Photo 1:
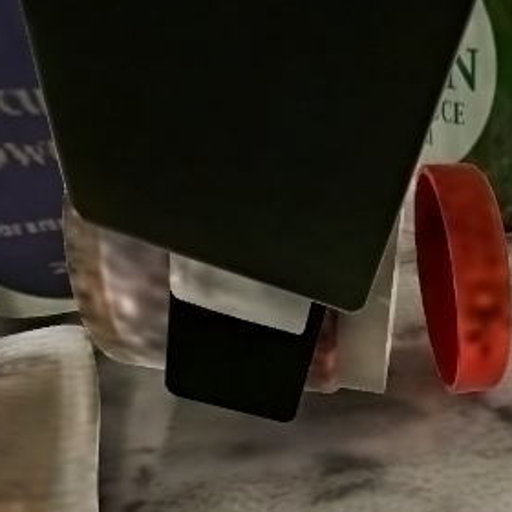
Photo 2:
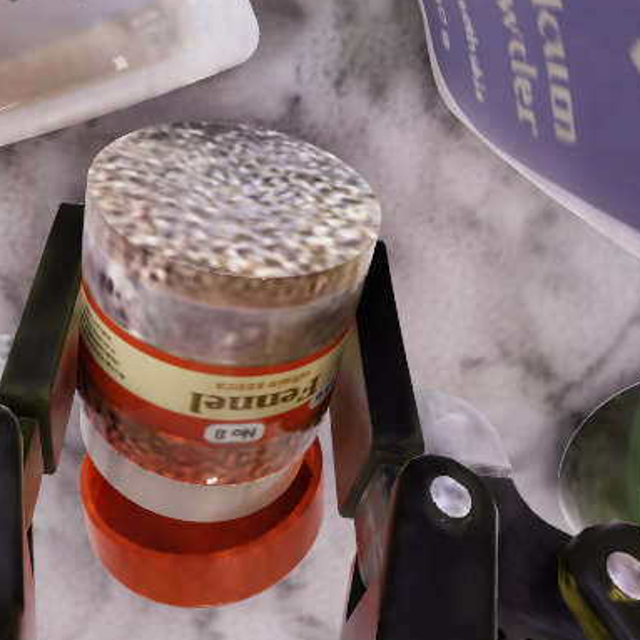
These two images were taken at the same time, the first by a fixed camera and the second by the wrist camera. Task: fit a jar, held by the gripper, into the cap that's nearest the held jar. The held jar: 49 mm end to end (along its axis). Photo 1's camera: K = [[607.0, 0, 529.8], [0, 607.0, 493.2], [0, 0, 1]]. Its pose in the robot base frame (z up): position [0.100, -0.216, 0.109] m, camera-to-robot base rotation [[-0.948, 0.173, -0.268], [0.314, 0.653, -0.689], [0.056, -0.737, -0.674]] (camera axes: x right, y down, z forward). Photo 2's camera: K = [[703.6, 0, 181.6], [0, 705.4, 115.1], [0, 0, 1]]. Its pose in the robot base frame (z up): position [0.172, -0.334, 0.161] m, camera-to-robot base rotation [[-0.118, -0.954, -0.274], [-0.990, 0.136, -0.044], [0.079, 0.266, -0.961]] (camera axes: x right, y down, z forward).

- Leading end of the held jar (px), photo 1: (394, 293)
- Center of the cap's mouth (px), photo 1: (435, 286)
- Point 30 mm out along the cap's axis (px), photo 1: (279, 300)
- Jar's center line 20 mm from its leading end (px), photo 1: (289, 274)
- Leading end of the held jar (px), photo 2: (193, 414)
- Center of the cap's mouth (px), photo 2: (199, 456)
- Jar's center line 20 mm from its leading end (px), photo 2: (208, 328)
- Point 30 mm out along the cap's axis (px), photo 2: (179, 309)
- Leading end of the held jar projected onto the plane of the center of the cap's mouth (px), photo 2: (198, 453)
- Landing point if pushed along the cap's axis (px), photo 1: (435, 289)

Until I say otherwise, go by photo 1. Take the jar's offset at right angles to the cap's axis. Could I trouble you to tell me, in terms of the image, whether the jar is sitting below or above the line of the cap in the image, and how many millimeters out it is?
Below, 0.7 mm

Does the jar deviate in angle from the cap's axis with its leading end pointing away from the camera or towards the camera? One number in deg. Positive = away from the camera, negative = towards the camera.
-7.2

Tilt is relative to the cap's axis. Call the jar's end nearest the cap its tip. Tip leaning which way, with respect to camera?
Toward the camera.

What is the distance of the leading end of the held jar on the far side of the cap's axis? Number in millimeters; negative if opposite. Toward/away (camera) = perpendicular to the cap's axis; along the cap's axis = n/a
0.2

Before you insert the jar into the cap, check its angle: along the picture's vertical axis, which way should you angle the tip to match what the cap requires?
Up

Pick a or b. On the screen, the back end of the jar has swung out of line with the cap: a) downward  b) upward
b
